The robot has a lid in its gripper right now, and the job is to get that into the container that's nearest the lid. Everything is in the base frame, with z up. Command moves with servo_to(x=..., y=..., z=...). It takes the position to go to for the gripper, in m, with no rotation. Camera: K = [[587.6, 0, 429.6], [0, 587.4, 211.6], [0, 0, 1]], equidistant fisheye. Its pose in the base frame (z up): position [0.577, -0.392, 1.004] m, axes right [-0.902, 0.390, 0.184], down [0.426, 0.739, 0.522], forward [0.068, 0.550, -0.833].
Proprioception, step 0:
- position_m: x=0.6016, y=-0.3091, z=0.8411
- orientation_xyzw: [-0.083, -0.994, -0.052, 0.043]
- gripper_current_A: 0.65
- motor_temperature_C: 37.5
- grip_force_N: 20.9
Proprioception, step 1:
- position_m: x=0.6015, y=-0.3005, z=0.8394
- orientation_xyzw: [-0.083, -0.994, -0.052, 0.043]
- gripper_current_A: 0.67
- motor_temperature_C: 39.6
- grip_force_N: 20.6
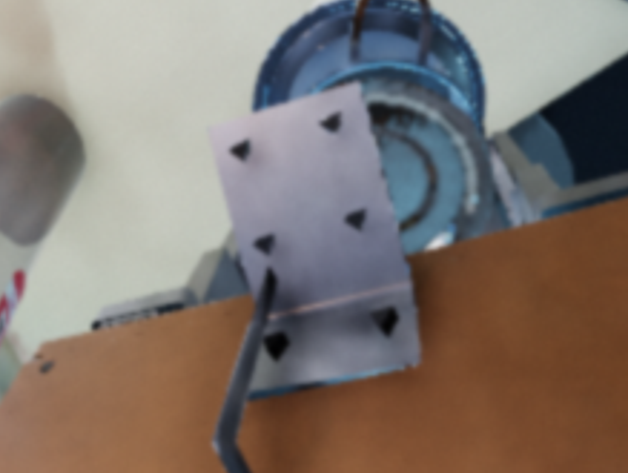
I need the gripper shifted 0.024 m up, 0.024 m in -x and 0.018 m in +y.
servo_to(x=0.5775, y=-0.2825, z=0.8634)
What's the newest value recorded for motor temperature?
39.6 C
